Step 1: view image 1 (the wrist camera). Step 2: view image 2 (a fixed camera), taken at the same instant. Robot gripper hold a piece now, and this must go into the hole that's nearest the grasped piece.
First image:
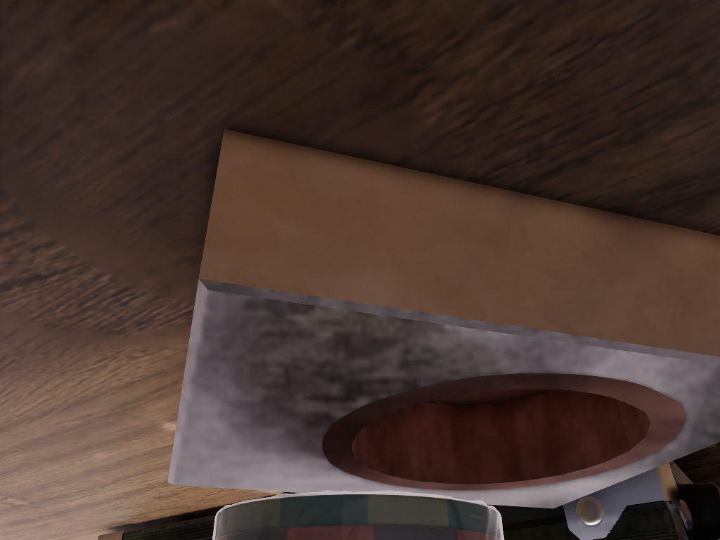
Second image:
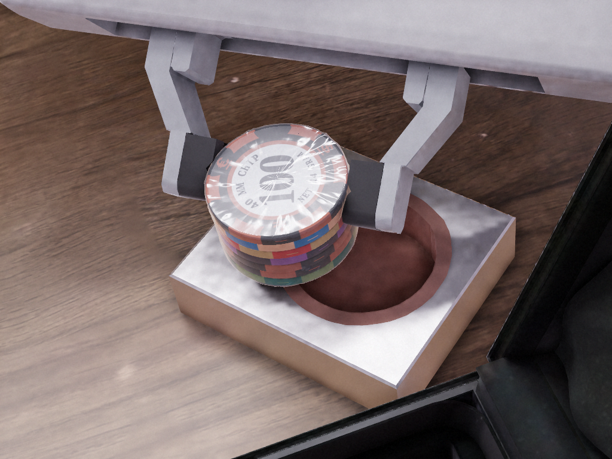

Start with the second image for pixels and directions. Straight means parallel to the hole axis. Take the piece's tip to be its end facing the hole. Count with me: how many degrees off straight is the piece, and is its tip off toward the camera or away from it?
3 degrees, away from the camera.
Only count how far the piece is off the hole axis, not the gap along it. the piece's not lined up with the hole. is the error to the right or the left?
to the left
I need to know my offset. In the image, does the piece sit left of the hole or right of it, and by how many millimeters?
Left of it, 20.4 mm
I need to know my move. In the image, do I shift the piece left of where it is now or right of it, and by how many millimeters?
Right of it, 20.4 mm
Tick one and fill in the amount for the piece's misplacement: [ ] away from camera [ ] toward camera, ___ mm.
Away from camera, 5.8 mm
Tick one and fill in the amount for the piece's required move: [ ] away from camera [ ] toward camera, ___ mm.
Toward camera, 5.8 mm
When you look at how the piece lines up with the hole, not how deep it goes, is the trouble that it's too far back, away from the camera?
Yes
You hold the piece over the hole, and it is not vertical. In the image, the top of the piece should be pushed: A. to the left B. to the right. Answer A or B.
B
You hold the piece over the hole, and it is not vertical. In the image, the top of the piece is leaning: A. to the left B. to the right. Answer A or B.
A
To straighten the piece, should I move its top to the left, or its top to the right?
Top to the right
